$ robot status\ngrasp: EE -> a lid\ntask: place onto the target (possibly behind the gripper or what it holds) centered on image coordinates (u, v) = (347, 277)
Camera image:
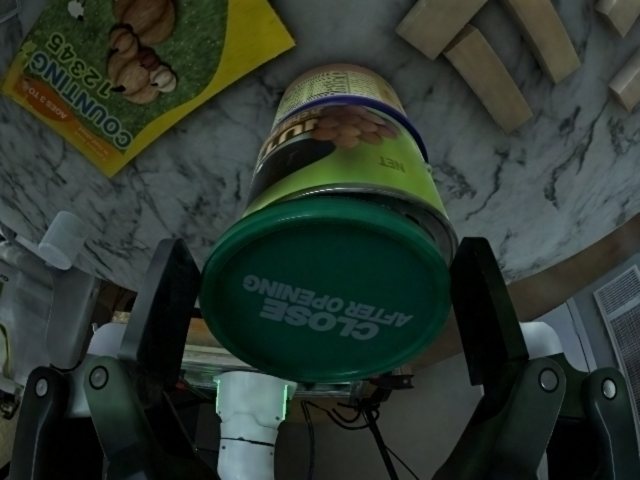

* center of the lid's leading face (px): (325, 306)
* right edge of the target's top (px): (456, 274)
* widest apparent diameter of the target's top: 228 px
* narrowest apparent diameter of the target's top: 138 px
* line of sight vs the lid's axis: 49°
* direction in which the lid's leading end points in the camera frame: [0.02, -0.59, 0.80]
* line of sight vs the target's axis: 56°
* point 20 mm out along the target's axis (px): (348, 326)
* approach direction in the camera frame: [0.02, -0.76, 0.65]
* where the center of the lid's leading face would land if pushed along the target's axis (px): (325, 277)

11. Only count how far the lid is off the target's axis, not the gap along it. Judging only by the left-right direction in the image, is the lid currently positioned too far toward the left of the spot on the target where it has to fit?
Yes

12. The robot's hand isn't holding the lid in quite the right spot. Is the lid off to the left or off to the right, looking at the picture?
It's off to the left.

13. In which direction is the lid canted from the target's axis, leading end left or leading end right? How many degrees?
1° left

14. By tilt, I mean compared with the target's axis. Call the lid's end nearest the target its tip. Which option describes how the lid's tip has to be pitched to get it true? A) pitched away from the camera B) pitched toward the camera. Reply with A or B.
B

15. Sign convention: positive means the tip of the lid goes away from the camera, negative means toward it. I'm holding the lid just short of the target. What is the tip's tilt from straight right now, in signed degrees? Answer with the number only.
13
